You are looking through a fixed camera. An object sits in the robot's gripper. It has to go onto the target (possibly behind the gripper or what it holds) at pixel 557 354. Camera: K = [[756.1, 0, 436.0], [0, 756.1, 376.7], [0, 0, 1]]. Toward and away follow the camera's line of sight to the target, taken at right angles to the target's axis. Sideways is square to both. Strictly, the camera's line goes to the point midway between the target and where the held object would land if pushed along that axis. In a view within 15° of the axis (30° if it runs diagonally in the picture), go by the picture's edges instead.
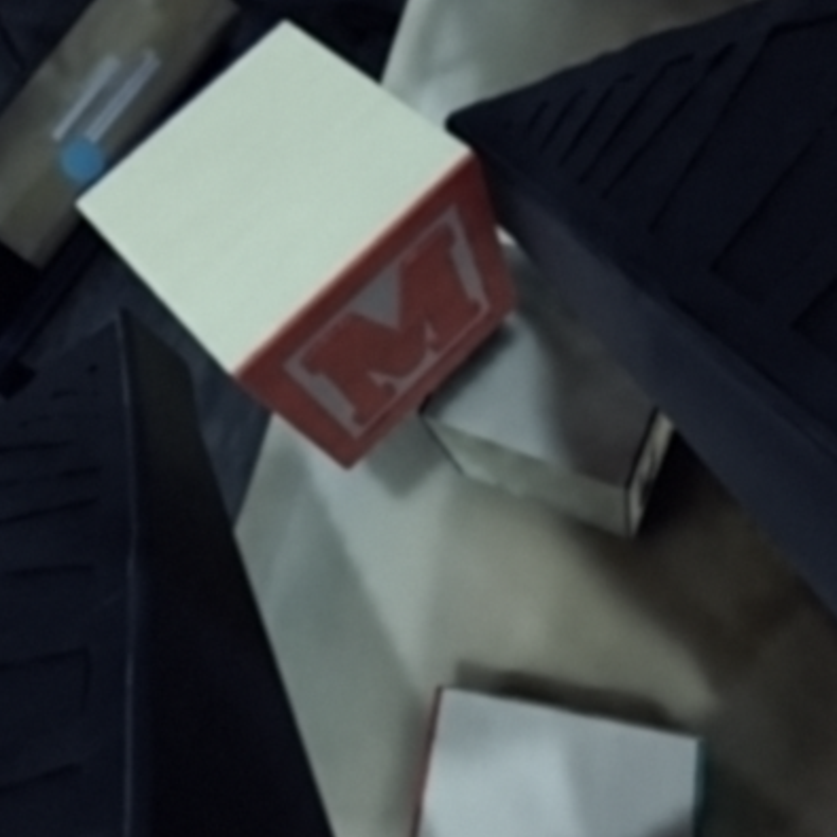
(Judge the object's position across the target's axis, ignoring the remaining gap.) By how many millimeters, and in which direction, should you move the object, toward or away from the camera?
11.7 mm toward the camera
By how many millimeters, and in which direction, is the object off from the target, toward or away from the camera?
11.7 mm away from the camera
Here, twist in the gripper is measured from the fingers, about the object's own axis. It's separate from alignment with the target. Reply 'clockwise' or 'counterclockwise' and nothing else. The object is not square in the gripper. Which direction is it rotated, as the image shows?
counterclockwise
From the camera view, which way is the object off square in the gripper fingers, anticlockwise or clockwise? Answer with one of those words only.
anticlockwise
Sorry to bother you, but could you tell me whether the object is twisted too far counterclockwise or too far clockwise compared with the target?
Clockwise
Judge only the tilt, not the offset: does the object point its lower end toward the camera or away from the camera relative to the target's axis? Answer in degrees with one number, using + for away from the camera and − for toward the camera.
+1
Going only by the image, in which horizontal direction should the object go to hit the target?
Rightward
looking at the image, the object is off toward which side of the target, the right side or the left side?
the left side
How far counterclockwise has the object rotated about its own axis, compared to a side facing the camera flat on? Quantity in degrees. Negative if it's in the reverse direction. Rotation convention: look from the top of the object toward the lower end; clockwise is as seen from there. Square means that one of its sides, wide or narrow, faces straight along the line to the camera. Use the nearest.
+11
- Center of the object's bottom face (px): (357, 316)
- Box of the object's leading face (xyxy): [211, 184, 518, 472]
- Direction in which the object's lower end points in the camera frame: [0.22, 0.39, 0.90]
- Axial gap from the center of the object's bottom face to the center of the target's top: 11.8 mm
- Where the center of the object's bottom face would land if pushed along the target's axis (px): (384, 354)
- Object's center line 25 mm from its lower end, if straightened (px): (274, 200)
